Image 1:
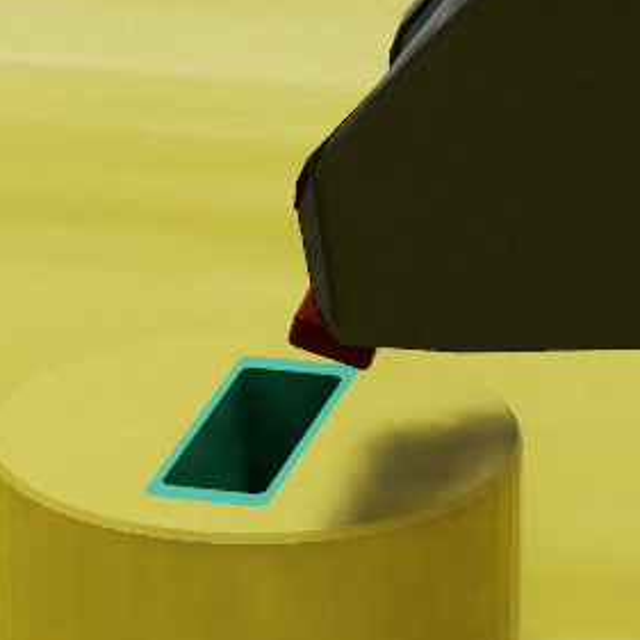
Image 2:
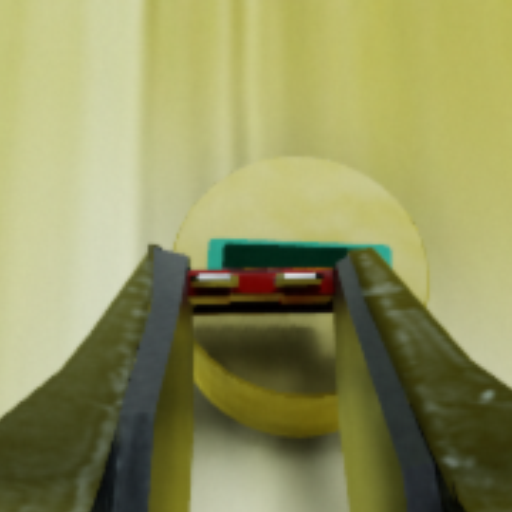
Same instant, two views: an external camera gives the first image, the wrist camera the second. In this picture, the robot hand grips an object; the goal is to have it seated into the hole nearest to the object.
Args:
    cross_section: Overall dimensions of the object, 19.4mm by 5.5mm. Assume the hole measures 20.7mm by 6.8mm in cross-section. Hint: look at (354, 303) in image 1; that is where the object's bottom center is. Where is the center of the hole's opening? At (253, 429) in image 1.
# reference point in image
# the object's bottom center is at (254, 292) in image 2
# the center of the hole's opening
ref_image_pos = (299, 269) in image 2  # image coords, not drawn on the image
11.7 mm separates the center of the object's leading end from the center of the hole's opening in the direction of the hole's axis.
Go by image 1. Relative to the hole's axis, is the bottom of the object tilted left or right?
left
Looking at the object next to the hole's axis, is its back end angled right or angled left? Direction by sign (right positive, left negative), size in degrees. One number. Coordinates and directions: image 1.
16
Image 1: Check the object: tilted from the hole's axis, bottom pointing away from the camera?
yes
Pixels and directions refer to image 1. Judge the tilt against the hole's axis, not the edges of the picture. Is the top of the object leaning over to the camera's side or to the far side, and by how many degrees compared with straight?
To the camera's side, 4 degrees.
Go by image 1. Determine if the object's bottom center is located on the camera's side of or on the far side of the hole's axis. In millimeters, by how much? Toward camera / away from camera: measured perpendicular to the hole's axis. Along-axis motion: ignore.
7.7 mm to the camera's side
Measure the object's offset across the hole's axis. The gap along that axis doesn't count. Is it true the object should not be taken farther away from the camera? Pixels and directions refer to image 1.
No
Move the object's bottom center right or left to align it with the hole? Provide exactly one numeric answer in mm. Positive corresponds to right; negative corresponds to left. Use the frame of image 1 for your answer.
-6.4
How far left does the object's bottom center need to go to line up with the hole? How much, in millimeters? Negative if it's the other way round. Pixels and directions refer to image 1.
6.4
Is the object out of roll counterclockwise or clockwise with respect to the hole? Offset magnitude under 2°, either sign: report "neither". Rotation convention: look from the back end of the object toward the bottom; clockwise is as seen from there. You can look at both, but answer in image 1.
counterclockwise
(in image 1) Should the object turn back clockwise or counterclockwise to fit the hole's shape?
clockwise
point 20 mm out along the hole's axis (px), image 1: (252, 136)
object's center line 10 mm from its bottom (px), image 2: (255, 284)
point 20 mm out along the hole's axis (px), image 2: (305, 205)
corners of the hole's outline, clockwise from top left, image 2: (223, 242), (376, 249), (377, 296), (220, 290)
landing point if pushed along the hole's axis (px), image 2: (253, 325)
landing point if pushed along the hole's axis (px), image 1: (354, 475)
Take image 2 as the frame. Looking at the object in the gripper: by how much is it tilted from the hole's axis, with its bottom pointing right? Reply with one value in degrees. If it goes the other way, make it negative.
-1
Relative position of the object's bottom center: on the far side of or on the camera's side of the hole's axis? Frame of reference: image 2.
camera's side
